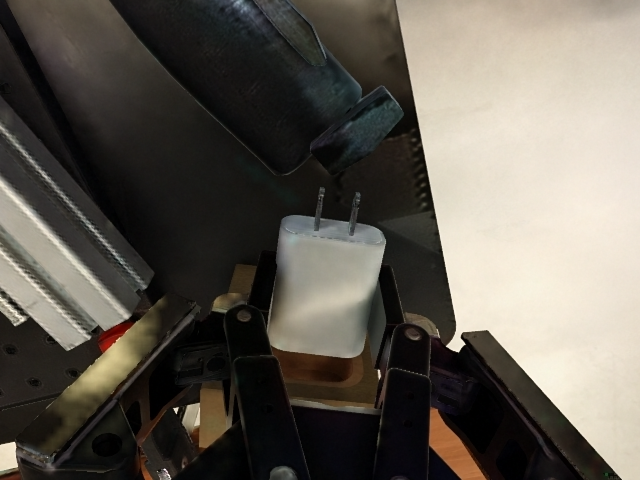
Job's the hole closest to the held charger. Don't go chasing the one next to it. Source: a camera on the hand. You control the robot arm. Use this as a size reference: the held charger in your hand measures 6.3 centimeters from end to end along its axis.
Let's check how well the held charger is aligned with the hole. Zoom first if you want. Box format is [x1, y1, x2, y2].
[150, 90, 530, 470]
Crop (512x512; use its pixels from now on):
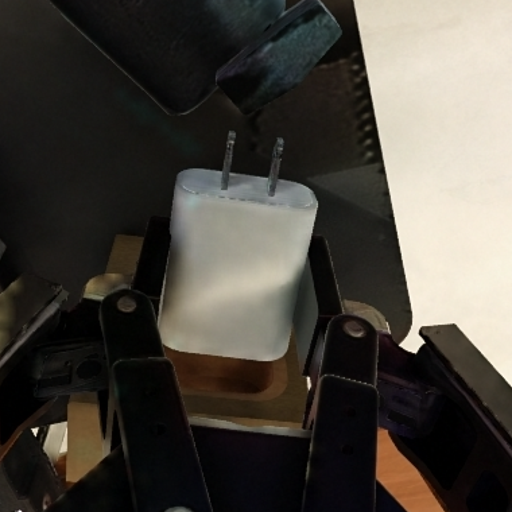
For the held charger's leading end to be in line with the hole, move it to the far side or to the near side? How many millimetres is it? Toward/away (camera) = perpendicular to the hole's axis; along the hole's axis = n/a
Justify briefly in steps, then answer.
Leading end at (221, 335), hole at (210, 362)
Gap along the axis ≈ 14.4 mm
Pushed straight in, it lands at (216, 372)
Its miss has a component of 8.7 px to the near side
Scale that way ≈ 2.19 px/mm
Offset = 8.7 / 2.19 = 4.0 mm
=> Far side, 4.0 mm
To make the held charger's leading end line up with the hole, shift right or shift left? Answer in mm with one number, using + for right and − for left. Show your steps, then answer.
Leading end at (221, 335), hole at (210, 362)
Gap along the axis ≈ 14.4 mm
Pushed straight in, it lands at (216, 372)
Its miss has a component of 7.2 px right
Scale that way ≈ 3.23 px/mm
Offset = 7.2 / 3.23 = 2.2 mm
=> -2.2
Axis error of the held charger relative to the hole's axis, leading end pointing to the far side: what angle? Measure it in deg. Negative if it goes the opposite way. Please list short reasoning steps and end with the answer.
Leading end at (221, 335)
50 mm back along its center line: (248, 178)
If it were straight, that would be at (245, 186)
The difference has a component of 9.7 px to the far side
At about 1.63 px/mm, that's 9.7 / 1.63 = 6.0 mm
Its tail end leans asin(6.0 / 50) = 7° that way, so its leading end points to the near side
=> -7
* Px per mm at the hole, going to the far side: 2.2
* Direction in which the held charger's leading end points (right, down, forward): [-0.15, 0.92, 0.36]
